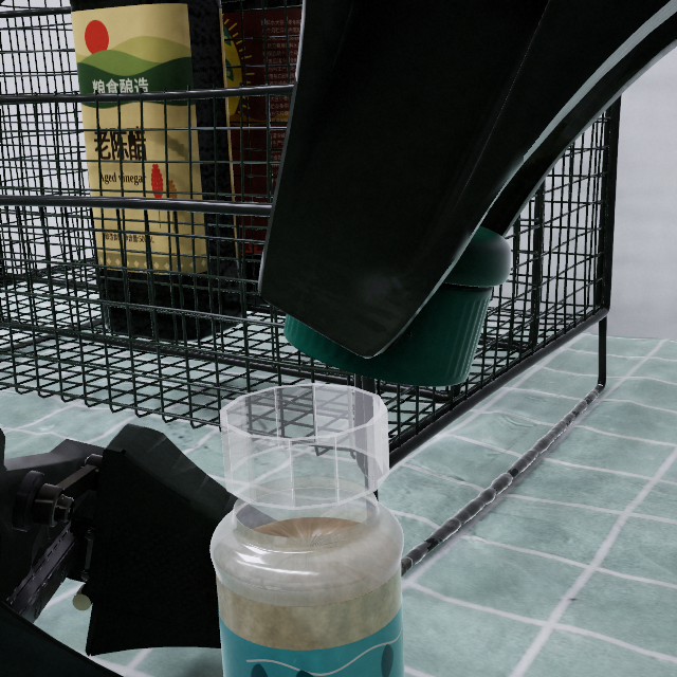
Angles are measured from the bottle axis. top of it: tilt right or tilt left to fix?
left

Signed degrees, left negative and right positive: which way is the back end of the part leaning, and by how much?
+15°

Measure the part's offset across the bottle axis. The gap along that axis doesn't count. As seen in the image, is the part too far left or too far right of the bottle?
Too far right

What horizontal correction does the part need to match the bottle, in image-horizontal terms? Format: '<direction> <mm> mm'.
left 13.7 mm

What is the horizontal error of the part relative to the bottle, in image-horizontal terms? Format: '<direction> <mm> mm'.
right 13.7 mm

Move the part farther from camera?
Yes
